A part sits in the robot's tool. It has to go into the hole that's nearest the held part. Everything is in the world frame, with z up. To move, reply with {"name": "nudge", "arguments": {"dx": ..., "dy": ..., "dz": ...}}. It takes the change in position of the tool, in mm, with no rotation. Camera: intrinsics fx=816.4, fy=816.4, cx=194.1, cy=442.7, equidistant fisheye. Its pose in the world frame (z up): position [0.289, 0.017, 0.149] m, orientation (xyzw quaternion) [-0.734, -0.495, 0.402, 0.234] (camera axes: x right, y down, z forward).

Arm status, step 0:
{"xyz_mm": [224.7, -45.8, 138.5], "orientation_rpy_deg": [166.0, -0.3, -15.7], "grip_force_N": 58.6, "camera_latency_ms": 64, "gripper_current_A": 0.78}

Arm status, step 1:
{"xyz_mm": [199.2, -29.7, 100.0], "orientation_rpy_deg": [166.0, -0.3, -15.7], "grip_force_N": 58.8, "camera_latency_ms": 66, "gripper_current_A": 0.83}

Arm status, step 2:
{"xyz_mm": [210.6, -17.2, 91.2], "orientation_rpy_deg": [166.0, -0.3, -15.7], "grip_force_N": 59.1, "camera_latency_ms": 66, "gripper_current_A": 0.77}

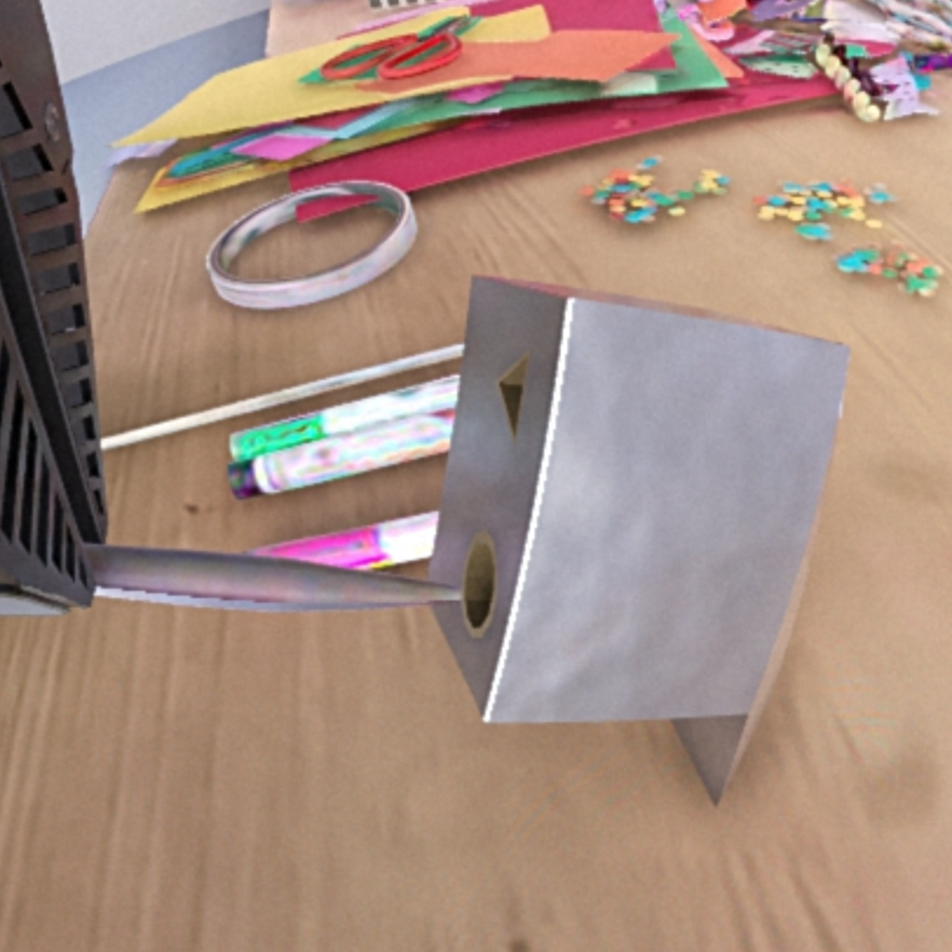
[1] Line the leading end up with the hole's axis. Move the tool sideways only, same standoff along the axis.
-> {"name": "nudge", "arguments": {"dx": -4.2, "dy": 0.2, "dz": -2.2}}
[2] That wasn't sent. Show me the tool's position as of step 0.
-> [224.7, -45.8, 138.5]
